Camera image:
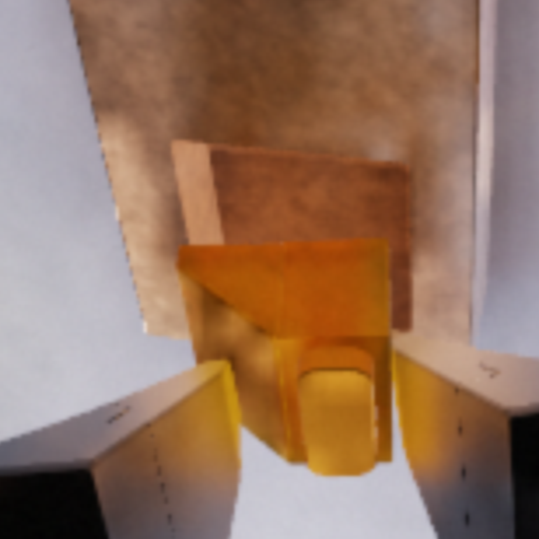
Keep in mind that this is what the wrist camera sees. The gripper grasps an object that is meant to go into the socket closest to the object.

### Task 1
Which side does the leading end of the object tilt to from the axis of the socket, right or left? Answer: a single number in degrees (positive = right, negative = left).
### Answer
-11
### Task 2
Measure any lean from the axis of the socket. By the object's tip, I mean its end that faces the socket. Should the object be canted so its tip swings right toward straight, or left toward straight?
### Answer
Right
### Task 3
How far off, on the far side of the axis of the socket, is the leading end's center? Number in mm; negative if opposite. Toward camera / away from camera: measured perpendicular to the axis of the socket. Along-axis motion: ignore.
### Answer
12
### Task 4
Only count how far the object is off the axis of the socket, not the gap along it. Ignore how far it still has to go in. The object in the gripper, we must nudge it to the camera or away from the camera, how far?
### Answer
To the camera, 12 mm.
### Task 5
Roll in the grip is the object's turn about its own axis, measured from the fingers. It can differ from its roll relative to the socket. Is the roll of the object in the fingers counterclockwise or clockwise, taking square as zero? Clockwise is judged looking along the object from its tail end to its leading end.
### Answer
Clockwise
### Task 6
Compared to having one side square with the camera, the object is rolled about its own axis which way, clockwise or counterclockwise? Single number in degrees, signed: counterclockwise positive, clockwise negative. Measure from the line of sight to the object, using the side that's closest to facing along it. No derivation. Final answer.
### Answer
6
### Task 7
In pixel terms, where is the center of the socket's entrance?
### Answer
[296, 241]
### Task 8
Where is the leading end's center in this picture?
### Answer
[290, 311]
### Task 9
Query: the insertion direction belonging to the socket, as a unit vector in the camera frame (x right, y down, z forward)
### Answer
[0.24, -0.60, 0.76]
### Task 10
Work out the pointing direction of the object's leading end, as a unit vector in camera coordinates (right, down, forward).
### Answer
[0.04, -0.62, 0.78]
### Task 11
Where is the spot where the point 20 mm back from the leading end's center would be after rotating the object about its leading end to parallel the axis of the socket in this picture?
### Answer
[257, 407]
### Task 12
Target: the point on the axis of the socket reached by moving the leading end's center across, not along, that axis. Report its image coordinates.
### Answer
[290, 258]
